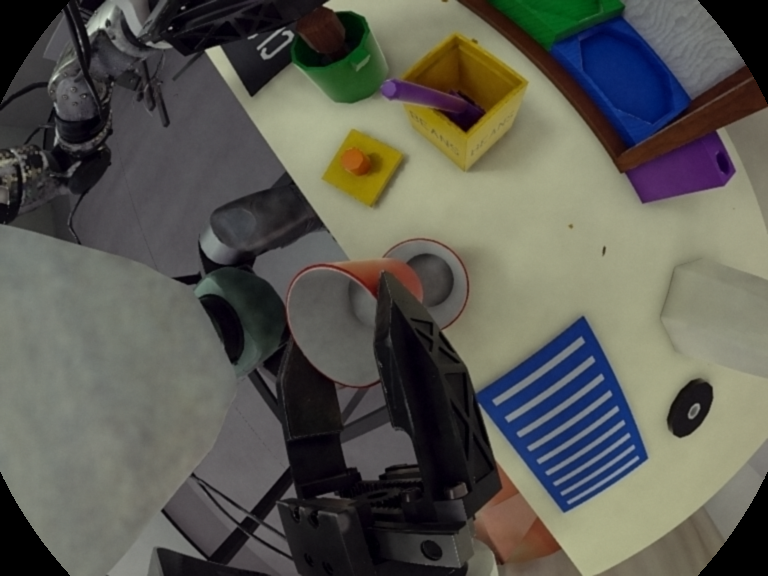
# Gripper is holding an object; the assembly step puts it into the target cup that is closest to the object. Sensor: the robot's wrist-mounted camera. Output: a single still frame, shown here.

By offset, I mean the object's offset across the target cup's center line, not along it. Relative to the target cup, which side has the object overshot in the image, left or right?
Left
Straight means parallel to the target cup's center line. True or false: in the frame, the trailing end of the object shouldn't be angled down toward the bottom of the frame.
True
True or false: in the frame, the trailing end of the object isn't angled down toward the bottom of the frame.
False
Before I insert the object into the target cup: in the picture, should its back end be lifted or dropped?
Lifted
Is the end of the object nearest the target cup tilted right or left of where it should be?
right
